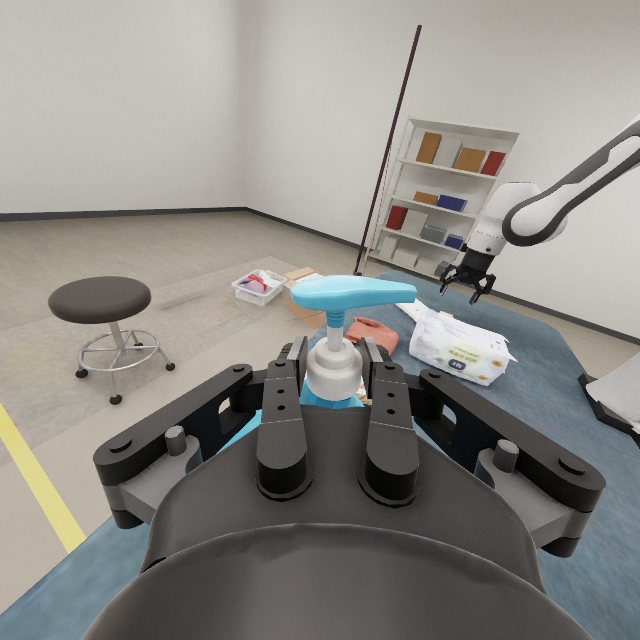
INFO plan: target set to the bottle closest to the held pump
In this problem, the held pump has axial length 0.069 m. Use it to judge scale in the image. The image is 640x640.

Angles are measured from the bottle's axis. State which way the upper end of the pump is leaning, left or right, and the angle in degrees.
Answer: Left, 11.5 degrees
